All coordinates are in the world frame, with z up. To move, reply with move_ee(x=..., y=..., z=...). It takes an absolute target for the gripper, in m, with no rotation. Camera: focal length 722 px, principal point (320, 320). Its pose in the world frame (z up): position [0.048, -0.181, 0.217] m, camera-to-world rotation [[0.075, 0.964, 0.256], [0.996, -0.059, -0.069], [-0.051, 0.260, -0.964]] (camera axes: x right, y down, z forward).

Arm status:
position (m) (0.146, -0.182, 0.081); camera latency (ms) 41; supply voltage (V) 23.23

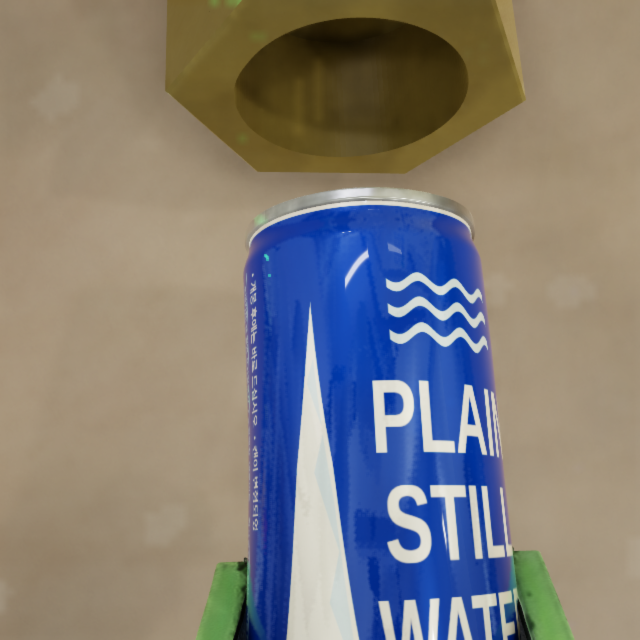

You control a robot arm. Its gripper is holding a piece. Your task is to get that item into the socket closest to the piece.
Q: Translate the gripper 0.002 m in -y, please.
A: move_ee(x=0.146, y=-0.184, z=0.081)
